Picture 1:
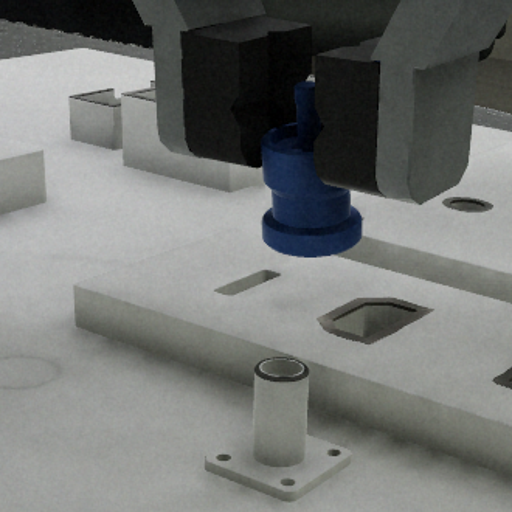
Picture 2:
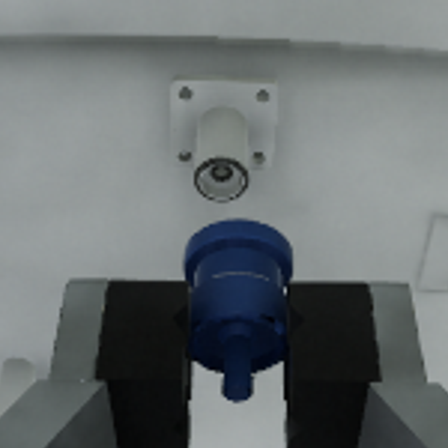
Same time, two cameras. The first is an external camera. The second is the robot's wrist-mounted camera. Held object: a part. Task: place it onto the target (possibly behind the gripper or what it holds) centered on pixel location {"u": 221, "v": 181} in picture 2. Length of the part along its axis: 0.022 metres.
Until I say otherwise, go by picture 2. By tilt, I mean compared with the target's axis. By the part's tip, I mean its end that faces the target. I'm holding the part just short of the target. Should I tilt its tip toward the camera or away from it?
Away from the camera.
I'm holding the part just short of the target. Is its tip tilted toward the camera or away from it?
Toward the camera.
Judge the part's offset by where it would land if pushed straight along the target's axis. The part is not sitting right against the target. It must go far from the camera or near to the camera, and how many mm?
Far from the camera, by 3.1 mm.
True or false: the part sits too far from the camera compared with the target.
False
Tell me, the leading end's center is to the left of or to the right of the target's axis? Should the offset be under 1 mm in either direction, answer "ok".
Right
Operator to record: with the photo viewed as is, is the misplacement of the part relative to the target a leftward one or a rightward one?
Rightward
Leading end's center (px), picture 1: [312, 237]
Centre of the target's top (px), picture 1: [281, 367]
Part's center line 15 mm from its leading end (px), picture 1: [309, 136]
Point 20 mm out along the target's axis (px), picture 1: [285, 240]
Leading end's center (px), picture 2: [238, 254]
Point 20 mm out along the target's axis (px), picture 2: [219, 270]
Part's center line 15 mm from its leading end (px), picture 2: [237, 345]
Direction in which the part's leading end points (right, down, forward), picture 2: [0.00, -0.81, 0.59]
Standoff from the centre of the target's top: 20.2 mm
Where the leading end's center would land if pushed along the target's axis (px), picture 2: [238, 165]
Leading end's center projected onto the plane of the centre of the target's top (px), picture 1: [306, 365]
